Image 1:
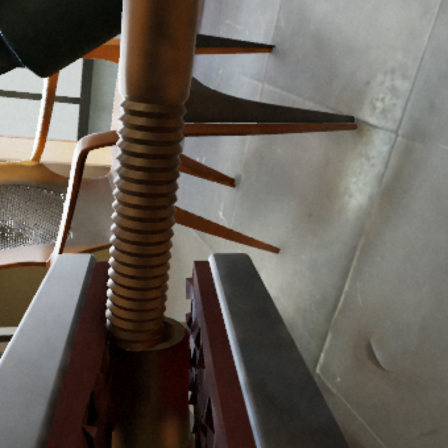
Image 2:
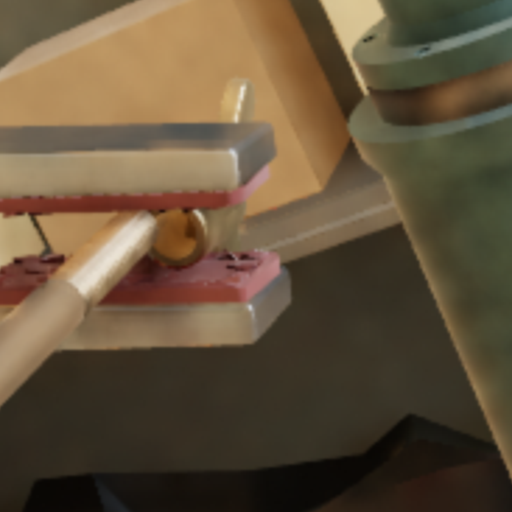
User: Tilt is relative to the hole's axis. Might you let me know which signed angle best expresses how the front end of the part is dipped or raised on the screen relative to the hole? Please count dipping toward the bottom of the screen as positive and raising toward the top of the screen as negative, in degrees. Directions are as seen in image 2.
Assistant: -5°
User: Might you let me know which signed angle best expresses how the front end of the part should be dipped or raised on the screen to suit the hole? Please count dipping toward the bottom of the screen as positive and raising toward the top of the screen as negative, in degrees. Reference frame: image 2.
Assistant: +5°
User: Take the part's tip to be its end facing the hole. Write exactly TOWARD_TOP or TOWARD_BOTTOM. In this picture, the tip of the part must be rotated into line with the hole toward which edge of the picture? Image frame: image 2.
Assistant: TOWARD_BOTTOM
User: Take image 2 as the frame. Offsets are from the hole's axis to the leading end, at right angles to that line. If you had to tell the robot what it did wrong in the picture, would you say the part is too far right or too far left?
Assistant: I'd say it's too far left.
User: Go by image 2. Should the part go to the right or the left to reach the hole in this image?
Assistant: The right
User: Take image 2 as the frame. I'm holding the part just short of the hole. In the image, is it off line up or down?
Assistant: up
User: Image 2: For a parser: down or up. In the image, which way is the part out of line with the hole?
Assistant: up
